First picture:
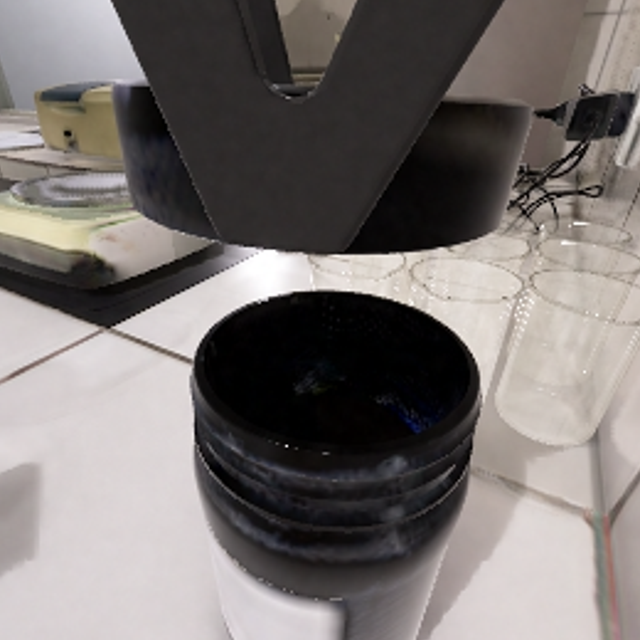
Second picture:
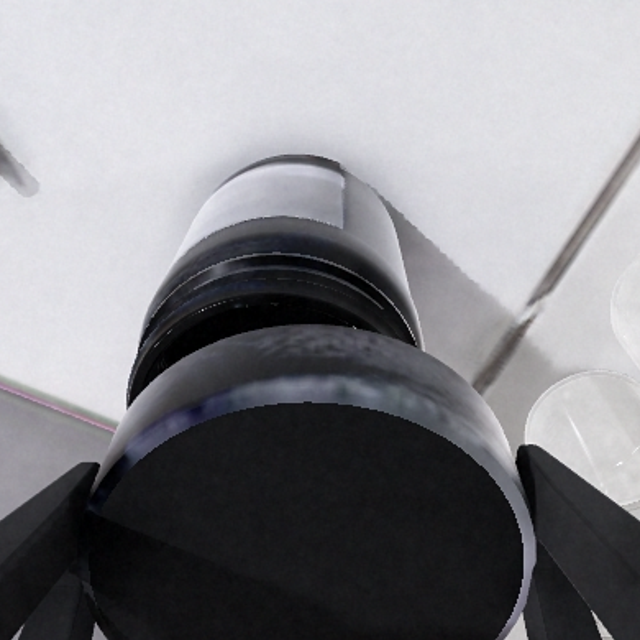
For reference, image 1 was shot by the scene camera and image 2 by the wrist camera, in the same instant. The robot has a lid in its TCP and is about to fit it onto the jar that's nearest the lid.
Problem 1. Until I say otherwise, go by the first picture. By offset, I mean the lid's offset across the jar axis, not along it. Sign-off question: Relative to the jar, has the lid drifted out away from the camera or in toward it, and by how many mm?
Out away from the camera, 7.7 mm
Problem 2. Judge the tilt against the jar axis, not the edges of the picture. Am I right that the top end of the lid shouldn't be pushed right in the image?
Yes
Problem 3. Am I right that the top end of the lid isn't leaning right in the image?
No
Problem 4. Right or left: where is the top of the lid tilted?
right
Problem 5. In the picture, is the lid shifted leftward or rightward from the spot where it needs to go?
It's shifted leftward.
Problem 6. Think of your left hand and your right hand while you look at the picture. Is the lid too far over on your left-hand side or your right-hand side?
It's too far over on the left-hand side.
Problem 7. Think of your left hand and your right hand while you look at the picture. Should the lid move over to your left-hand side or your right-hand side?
It should move over to the right-hand side.
